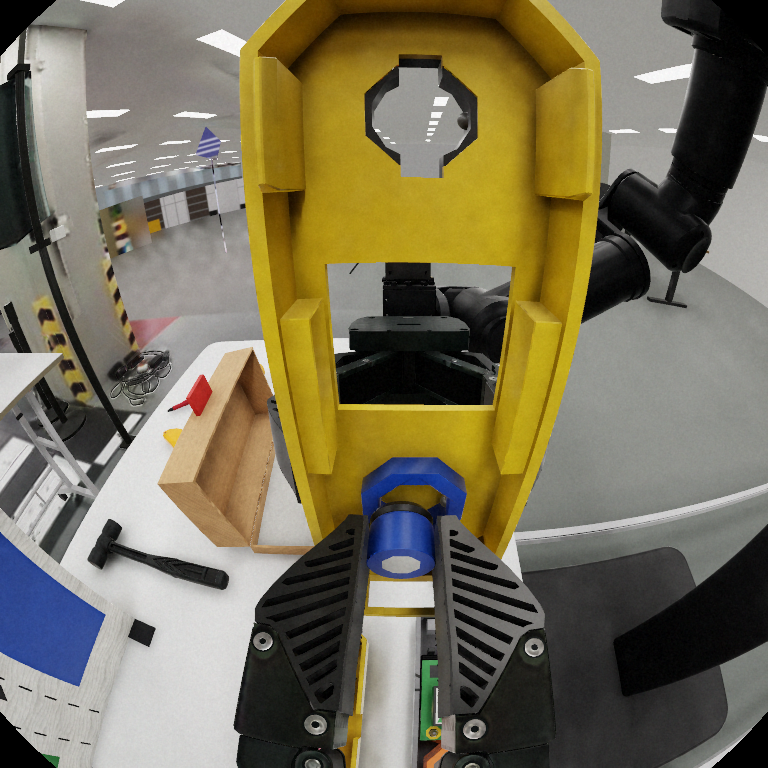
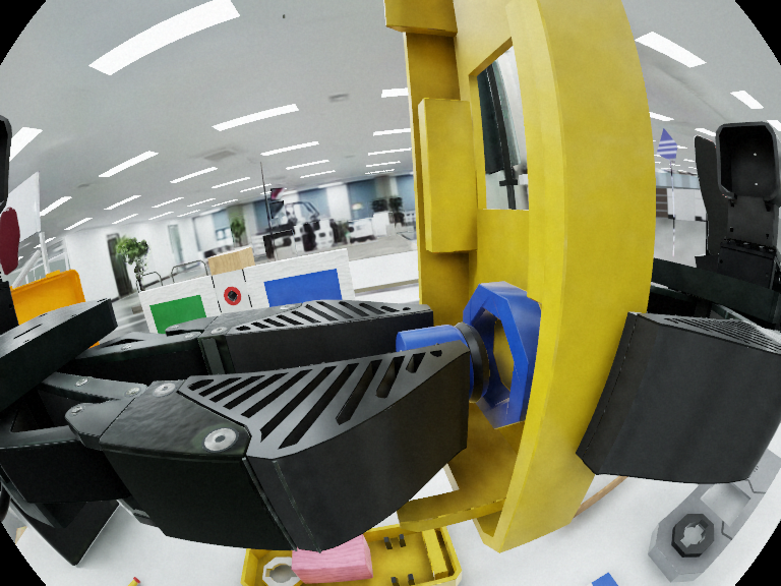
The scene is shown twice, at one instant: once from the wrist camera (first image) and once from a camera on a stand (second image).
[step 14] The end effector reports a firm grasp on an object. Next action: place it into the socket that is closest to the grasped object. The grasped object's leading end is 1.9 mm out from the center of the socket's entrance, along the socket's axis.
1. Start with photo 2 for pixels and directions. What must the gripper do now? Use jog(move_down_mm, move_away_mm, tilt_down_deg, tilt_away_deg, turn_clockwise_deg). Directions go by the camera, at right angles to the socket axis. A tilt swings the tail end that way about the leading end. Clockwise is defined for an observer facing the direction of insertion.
jog(0.0, -4.6, -1, -1, 0)
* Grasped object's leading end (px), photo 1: (401, 516)
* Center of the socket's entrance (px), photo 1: (413, 508)
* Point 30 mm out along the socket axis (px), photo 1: (414, 584)
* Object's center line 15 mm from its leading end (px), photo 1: (401, 553)
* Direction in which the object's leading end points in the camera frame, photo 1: [0.04, -0.54, 0.84]
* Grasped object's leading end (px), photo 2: (474, 361)
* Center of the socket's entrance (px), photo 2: (487, 358)
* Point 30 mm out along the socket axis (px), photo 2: (371, 376)
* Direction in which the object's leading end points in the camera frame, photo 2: [0.98, -0.12, 0.13]
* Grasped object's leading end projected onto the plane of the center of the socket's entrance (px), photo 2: (480, 360)
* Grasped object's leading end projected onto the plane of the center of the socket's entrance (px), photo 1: (401, 512)
